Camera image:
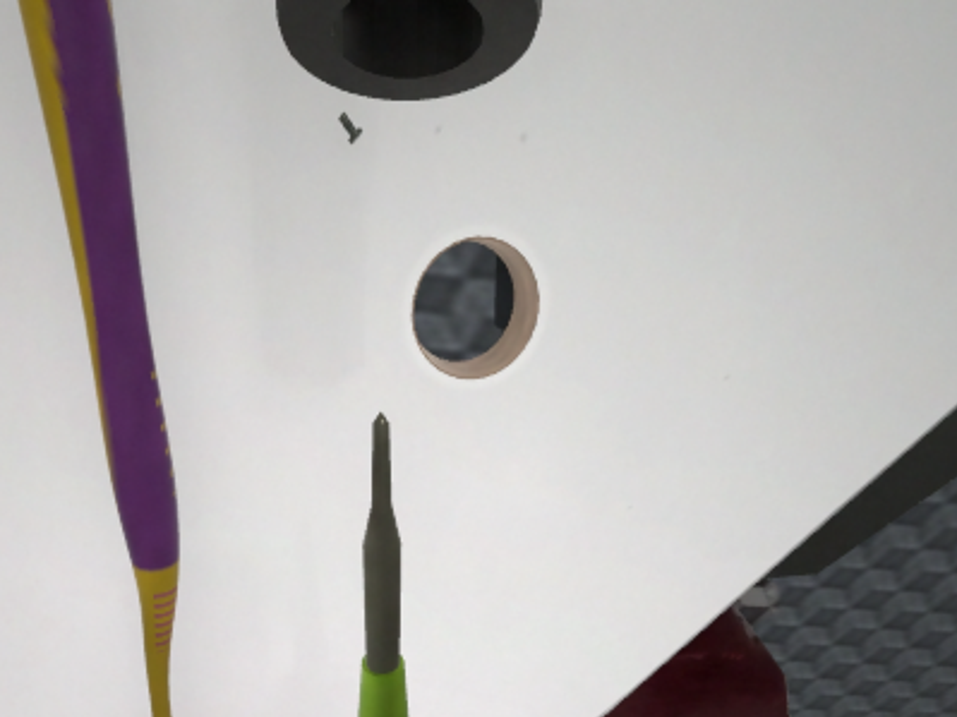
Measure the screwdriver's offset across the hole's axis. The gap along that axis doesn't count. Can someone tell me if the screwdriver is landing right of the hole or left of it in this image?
It's landing left of it.

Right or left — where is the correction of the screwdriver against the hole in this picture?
Right

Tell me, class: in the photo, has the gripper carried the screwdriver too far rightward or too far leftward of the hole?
It has carried it too far leftward.

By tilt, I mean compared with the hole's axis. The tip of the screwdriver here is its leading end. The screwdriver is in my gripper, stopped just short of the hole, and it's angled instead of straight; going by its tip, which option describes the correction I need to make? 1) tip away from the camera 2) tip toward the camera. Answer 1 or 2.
1

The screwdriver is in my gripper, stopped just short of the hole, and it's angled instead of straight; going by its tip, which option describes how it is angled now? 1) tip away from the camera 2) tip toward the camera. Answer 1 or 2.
2

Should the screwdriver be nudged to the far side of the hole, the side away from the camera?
Yes

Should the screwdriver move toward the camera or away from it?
away
